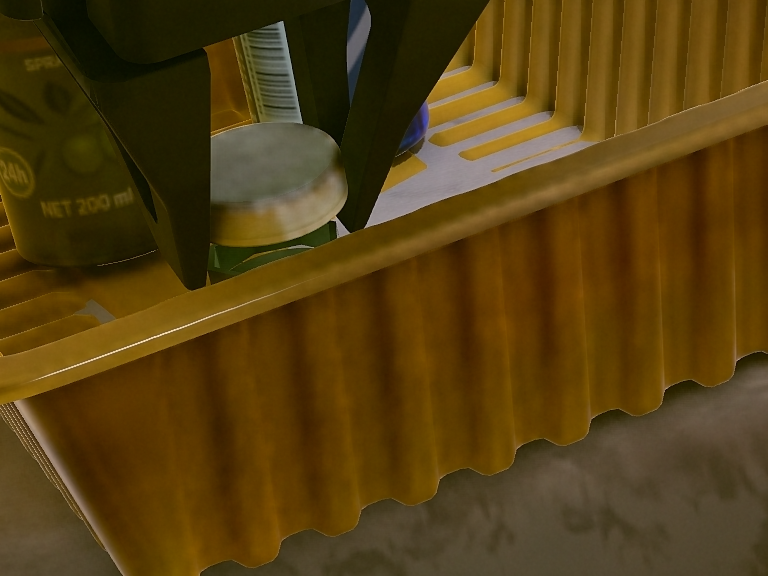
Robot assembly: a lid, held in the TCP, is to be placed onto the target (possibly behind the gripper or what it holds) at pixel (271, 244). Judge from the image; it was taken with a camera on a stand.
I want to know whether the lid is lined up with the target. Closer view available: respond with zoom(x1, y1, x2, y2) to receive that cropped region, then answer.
zoom(140, 50, 450, 360)
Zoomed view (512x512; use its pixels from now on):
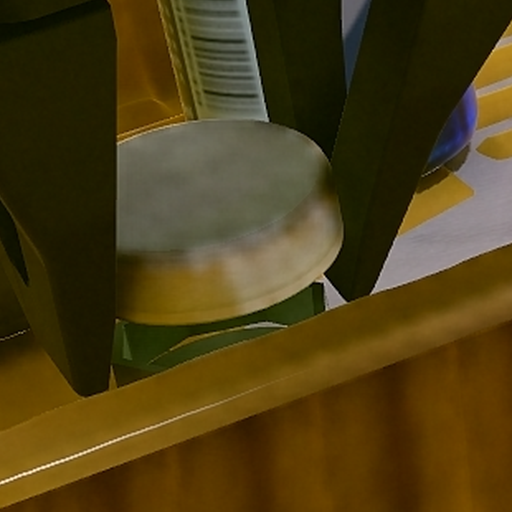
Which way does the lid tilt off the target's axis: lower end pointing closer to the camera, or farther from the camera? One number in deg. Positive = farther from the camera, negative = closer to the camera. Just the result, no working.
8
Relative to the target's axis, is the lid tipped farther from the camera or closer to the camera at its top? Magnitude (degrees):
8° closer
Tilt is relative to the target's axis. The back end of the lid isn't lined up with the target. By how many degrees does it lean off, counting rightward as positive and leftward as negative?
+3°
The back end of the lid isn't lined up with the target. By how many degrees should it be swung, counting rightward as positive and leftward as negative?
-3°
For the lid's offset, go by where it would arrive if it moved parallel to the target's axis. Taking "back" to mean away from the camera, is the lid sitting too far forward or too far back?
too far forward
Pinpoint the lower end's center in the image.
(205, 252)
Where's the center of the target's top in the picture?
(218, 321)
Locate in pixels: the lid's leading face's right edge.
(344, 225)
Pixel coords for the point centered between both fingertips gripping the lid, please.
(205, 317)
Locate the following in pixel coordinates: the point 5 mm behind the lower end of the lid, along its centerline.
(198, 215)
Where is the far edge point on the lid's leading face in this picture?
(190, 185)
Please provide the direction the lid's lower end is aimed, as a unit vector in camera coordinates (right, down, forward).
[0.13, 0.84, 0.53]
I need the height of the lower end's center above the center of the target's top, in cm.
1.0
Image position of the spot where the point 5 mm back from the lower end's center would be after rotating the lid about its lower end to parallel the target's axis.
(195, 213)
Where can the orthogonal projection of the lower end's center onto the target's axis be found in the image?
(200, 246)
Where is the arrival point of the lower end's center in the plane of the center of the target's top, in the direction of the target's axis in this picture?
(223, 327)
